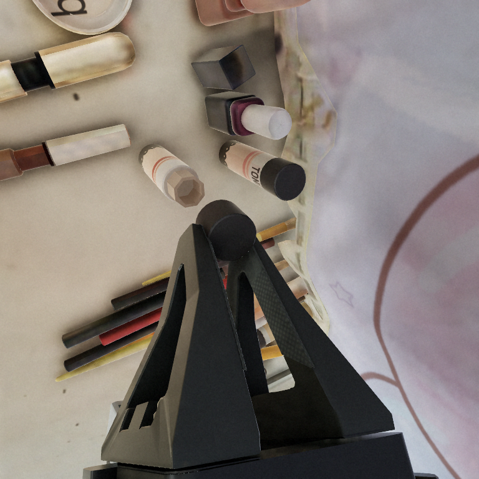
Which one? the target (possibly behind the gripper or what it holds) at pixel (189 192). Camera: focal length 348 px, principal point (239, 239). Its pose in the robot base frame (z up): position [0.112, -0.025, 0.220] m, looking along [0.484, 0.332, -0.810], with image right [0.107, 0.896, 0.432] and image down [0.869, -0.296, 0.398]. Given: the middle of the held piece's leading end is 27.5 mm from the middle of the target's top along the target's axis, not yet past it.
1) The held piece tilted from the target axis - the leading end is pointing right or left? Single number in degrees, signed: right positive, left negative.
+3
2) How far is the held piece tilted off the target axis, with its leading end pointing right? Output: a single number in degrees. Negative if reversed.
+3
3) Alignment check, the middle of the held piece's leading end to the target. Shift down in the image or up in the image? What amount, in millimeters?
5 mm up
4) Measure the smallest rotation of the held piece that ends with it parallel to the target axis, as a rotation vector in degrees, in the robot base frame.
[-3, -1, 0]
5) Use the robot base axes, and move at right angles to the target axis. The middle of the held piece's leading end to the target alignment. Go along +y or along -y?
-y
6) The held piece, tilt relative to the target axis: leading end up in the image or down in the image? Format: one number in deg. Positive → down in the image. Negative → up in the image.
-2
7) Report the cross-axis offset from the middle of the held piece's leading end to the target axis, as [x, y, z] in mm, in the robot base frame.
[-5.0, -2.2, 0.0]
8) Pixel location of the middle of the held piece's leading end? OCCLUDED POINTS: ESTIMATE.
(218, 222)
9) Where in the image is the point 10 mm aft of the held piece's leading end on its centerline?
(227, 232)
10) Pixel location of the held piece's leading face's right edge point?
(240, 218)
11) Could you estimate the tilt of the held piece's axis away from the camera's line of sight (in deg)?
31
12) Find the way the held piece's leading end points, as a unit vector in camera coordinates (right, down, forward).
[-0.38, -0.43, 0.82]
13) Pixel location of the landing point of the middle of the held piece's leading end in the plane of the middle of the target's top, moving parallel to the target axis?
(195, 201)
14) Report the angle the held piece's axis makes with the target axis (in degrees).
4
